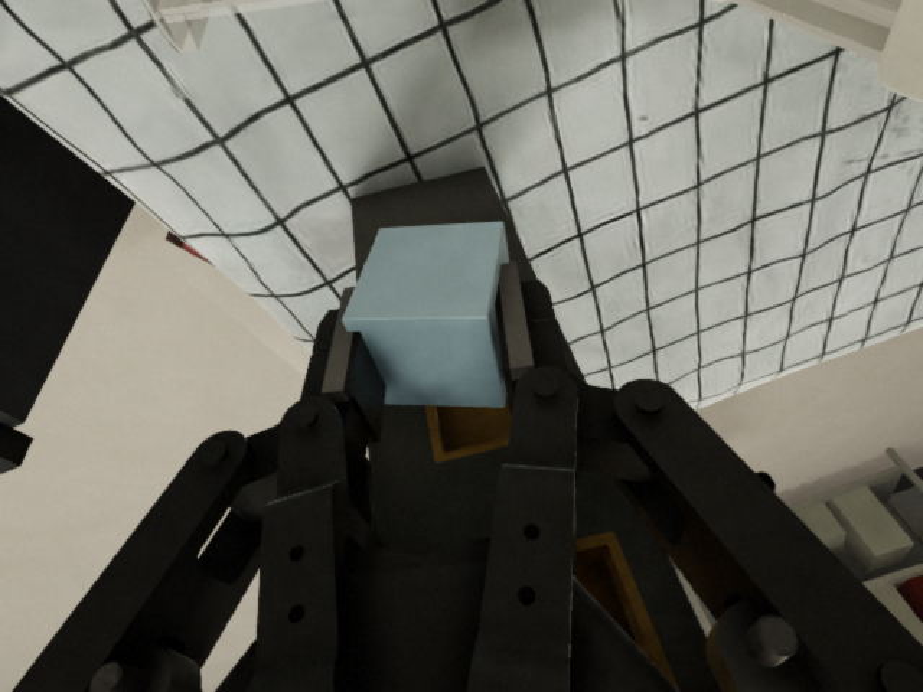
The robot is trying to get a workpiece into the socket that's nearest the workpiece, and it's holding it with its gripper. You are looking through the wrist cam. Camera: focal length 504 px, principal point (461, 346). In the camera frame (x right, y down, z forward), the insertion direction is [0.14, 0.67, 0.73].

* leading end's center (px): (453, 356)
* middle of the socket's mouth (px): (488, 391)
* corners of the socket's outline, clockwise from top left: (425, 363), (526, 339), (560, 424), (442, 453)
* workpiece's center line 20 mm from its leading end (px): (439, 309)
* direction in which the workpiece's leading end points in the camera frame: [0.17, 0.65, 0.74]
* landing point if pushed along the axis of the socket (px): (463, 403)
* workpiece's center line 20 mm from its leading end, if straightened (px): (441, 308)
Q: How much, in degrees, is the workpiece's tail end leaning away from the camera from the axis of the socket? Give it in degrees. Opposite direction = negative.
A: -1
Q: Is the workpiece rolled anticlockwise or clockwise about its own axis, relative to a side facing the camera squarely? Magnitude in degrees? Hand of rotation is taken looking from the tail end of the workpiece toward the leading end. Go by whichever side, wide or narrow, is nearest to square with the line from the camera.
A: 22 degrees clockwise
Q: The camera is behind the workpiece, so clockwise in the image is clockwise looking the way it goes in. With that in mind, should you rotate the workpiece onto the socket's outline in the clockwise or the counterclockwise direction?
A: Rotate it in the counterclockwise direction.
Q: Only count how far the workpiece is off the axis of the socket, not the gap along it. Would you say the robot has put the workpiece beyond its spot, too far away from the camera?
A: No
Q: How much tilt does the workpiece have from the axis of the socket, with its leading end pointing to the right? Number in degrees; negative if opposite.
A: 2
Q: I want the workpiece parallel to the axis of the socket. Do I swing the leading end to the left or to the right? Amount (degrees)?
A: 2 degrees left
